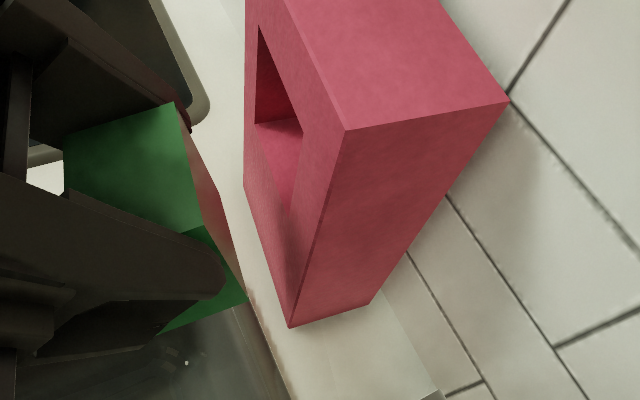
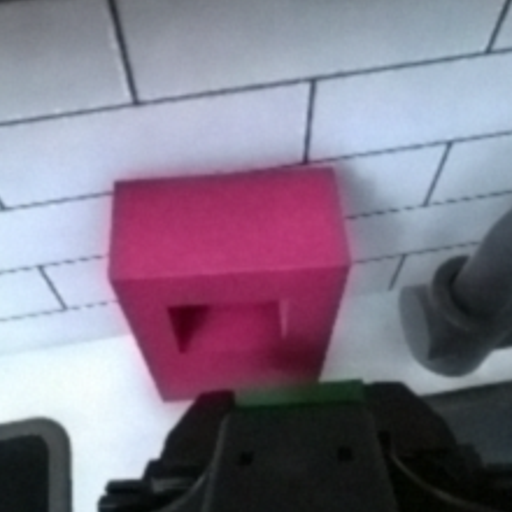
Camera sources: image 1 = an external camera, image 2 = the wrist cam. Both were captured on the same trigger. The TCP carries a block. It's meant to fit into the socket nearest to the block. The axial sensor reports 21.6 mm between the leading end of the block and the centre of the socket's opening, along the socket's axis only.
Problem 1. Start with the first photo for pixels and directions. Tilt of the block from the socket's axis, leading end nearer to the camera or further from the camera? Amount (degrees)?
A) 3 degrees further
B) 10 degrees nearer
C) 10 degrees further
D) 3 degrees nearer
B
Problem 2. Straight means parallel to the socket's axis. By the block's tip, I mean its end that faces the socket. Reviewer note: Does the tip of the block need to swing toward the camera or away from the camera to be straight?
The tip needs to swing 10° away from the camera.
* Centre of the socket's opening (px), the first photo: (274,127)
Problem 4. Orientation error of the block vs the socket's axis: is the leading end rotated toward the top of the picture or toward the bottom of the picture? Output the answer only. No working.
Up
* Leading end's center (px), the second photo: (299,389)
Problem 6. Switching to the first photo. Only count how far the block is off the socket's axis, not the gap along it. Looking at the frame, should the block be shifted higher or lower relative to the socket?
Higher
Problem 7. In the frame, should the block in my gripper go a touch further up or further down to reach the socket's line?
up
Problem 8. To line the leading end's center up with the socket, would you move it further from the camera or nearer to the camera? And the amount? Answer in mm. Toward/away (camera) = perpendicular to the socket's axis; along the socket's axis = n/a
11.5 mm further
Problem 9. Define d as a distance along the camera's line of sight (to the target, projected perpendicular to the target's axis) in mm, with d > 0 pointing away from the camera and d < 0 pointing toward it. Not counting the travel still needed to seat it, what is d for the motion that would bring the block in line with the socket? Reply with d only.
11.5
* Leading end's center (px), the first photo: (213,206)
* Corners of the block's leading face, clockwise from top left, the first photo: (173,101), (219,194), (249,300), (203,224)
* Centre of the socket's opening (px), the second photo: (229,328)
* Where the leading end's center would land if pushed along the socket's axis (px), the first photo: (296,188)
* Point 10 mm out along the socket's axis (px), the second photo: (231,357)
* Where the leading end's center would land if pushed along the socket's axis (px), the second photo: (291,325)
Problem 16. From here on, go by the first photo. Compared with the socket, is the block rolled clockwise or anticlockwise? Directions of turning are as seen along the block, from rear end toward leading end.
Anticlockwise
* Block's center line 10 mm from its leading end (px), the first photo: (173,219)
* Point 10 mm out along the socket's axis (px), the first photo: (238,133)
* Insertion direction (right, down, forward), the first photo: [0.93, -0.21, 0.30]
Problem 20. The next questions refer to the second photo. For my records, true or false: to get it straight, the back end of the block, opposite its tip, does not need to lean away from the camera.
True
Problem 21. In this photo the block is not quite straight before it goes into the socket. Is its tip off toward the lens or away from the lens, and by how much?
Toward the lens, 13°
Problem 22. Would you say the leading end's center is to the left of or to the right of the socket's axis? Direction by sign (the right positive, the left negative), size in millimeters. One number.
20.5
